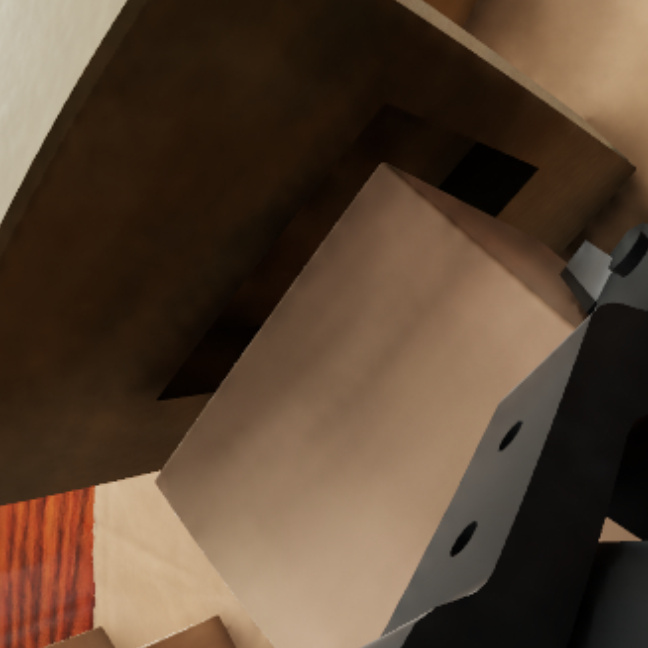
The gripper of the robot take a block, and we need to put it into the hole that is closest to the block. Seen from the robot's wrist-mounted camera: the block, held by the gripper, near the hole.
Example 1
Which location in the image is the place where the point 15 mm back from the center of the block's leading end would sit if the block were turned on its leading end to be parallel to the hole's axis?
(426, 415)

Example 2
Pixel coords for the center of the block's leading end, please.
(369, 347)

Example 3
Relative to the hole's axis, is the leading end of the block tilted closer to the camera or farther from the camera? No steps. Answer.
Farther

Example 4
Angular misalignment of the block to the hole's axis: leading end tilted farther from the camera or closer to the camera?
Farther

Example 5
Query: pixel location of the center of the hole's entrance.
(368, 272)

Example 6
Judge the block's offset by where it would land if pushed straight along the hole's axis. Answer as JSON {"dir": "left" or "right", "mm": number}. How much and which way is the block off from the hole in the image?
{"dir": "left", "mm": 8.1}

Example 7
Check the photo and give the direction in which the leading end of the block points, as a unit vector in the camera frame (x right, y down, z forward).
[-0.67, -0.58, 0.46]

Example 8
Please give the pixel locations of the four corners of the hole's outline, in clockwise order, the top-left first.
(384, 102), (539, 168), (361, 367), (155, 401)

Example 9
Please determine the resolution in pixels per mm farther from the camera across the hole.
2.2

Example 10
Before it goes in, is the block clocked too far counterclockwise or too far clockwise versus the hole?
clockwise

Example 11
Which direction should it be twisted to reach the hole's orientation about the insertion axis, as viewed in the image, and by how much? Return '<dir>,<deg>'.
counterclockwise,5

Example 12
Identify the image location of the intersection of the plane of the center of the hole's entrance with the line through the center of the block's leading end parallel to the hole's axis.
(332, 300)

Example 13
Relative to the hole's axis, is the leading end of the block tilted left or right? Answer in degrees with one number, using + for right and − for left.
-4

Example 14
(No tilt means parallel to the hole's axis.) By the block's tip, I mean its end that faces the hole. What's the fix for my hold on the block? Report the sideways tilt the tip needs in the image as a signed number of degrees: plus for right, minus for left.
4°

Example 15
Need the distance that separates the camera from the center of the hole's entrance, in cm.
12.8 cm

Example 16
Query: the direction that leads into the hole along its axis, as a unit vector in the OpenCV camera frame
[-0.63, -0.68, 0.37]

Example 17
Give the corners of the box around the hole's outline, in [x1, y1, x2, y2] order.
[155, 102, 539, 401]

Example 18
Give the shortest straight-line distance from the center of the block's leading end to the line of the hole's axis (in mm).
8.1
